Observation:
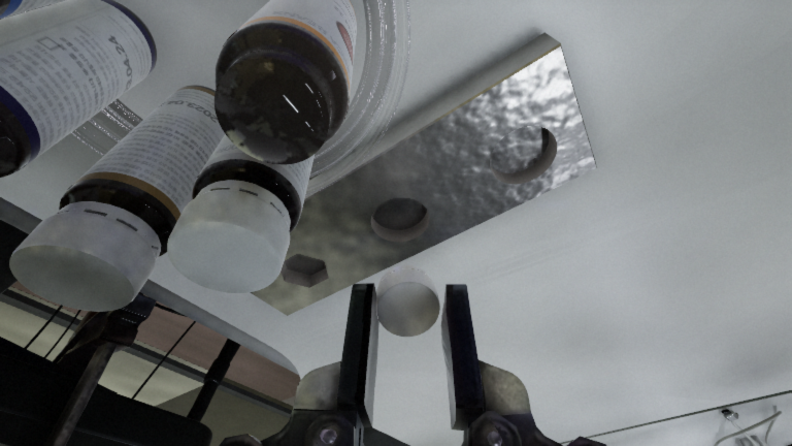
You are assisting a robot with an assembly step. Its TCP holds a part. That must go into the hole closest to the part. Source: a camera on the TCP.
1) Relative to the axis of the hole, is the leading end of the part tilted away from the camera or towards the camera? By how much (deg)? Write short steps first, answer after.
If it were straight, the part would be seen about 53° from end-on
It's seen about 29° from end-on
Its back end leans 53 - 29 = 24° towards the camera, so its leading end points away from the camera
Answer: 24 deg away
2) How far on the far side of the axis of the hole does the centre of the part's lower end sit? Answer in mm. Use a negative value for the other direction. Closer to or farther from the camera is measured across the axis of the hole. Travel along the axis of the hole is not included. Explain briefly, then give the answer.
Leading end at (405, 290), hole at (400, 221)
Gap along the axis ≈ 36.1 mm
Pushed straight in, it lands at (399, 224)
Its miss has a component of 3.7 px away from the camera
Scale that way ≈ 1.68 px/mm
Offset = 3.7 / 1.68 = 2.2 mm
Answer: 2.2
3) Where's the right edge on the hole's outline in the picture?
(429, 218)
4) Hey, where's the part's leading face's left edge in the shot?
(377, 293)
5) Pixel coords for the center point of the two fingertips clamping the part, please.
(407, 298)
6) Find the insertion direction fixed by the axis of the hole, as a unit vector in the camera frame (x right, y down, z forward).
[-0.06, -0.66, 0.75]
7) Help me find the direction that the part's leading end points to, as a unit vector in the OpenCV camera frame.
[-0.04, -0.30, 0.95]
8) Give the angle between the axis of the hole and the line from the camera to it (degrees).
42
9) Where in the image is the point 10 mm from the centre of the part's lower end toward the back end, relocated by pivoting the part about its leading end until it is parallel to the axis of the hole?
(407, 313)
